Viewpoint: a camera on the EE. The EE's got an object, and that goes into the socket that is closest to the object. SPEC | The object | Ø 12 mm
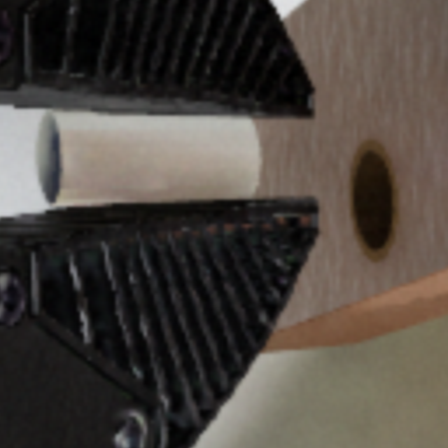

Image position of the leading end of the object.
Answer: (247, 157)
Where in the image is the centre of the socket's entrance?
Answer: (372, 200)
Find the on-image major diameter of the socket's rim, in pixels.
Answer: 100 px
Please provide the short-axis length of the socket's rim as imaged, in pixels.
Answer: 39 px
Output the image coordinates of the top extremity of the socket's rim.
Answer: (370, 150)
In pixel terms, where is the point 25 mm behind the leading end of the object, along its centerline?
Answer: (46, 158)
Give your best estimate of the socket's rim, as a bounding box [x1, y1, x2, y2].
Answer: [353, 150, 393, 250]
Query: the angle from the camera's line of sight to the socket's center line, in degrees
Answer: 67 deg
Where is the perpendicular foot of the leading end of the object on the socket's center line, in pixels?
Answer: (245, 205)
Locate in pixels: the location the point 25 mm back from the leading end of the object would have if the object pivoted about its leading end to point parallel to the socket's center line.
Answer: (45, 161)
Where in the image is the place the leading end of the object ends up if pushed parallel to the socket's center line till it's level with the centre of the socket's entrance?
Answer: (376, 155)
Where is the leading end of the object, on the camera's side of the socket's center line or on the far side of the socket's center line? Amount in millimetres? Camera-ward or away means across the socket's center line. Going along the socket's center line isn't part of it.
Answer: Camera's side, 2 mm
